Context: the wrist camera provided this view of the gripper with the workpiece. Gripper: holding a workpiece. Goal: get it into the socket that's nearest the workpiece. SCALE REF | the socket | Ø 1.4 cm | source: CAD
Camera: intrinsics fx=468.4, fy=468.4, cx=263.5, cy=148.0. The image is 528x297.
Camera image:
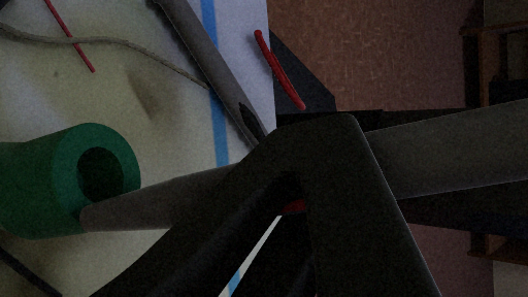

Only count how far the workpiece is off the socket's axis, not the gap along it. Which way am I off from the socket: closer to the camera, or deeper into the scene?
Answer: Closer to the camera.
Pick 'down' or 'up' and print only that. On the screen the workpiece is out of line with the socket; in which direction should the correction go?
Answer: up
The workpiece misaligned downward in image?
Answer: Yes
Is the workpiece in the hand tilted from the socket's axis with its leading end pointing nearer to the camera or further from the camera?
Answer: nearer
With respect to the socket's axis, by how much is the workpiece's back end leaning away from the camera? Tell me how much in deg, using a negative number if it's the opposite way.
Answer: 3
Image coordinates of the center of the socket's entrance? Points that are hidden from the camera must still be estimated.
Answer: (101, 175)
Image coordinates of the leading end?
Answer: (89, 219)
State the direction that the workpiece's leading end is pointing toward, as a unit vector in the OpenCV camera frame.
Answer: [-0.87, 0.19, 0.45]
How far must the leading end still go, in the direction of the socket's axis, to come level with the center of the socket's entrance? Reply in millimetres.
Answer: 6.0 mm
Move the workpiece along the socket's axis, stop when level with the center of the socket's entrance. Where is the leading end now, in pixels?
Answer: (71, 222)
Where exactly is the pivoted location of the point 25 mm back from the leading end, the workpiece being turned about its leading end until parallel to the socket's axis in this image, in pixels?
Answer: (176, 204)
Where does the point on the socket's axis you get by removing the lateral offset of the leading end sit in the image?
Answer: (118, 171)
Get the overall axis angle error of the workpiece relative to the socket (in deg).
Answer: 3
